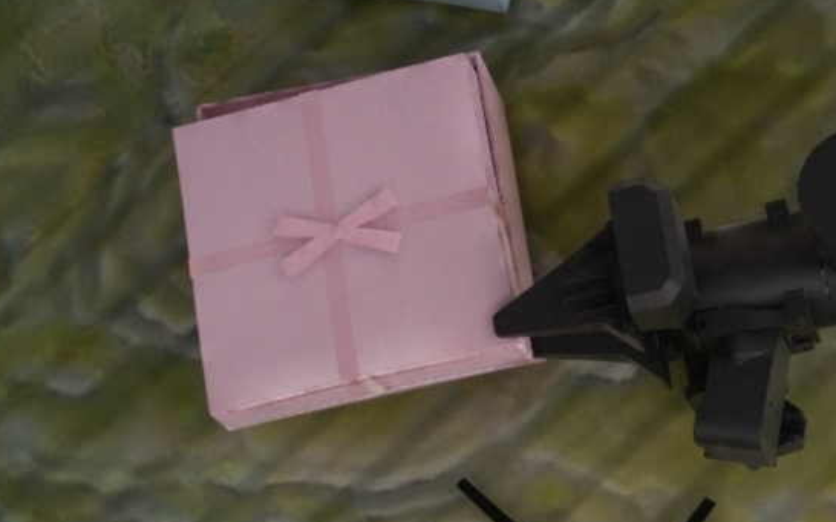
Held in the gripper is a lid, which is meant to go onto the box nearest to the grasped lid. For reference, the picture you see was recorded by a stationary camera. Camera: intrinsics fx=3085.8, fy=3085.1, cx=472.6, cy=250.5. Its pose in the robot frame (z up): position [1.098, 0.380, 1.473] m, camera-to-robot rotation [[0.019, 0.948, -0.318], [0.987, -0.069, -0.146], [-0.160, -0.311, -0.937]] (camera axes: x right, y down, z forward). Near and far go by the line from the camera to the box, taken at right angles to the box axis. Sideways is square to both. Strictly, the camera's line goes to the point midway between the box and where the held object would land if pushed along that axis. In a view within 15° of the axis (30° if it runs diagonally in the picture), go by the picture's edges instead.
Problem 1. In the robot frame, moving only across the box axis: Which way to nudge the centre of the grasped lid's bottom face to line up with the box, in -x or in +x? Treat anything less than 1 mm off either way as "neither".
-x

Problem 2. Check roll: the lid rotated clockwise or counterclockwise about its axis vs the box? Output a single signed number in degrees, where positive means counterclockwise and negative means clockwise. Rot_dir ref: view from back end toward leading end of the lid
1

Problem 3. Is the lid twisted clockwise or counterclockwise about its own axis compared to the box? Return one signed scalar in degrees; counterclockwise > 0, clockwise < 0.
1

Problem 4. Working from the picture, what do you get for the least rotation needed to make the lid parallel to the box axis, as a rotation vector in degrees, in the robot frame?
[-4, 0, 0]

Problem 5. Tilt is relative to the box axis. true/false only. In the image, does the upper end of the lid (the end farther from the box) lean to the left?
true

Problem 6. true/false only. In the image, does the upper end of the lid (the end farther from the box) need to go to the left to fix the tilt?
false

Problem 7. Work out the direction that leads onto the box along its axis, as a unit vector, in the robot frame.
[0.00, 0.00, -1.00]

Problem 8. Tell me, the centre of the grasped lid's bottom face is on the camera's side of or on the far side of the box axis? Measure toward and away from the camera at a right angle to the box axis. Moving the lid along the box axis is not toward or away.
Camera's side

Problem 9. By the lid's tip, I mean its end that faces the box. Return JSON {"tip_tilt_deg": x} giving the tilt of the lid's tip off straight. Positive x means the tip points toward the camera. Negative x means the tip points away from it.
{"tip_tilt_deg": 2}

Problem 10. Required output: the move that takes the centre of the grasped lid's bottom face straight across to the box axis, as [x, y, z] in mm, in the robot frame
[-24.6, -1.7, 0.0]
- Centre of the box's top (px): [357, 210]
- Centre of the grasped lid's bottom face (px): [356, 250]
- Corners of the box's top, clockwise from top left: [194, 105], [479, 45], [526, 319], [232, 379]
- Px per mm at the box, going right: 2.0
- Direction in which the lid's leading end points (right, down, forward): [0.23, 0.31, 0.92]
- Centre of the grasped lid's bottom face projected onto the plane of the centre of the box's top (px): [360, 257]
